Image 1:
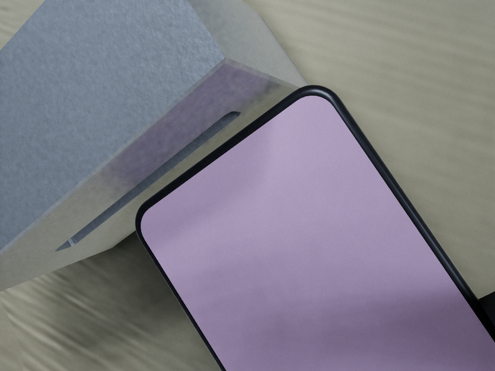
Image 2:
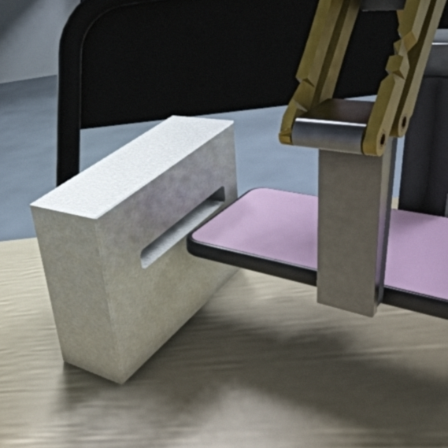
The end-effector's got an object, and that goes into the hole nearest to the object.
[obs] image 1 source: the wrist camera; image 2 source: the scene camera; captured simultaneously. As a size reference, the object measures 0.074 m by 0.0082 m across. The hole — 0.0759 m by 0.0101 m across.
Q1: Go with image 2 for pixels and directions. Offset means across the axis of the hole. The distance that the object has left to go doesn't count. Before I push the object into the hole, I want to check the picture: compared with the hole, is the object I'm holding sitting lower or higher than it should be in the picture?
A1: higher
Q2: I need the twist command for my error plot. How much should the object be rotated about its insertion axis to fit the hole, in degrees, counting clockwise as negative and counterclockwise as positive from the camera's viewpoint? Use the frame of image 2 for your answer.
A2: 3.0°
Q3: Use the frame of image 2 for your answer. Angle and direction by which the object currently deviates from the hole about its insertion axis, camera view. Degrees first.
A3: 3.0° clockwise
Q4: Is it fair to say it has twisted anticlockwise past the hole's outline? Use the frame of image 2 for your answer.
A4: No
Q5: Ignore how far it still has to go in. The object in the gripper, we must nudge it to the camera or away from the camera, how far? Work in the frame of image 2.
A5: To the camera, 25 mm.
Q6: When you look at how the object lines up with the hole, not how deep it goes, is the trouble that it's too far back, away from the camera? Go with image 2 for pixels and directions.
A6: Yes
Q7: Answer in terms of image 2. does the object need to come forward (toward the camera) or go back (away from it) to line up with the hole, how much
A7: forward, 25 mm
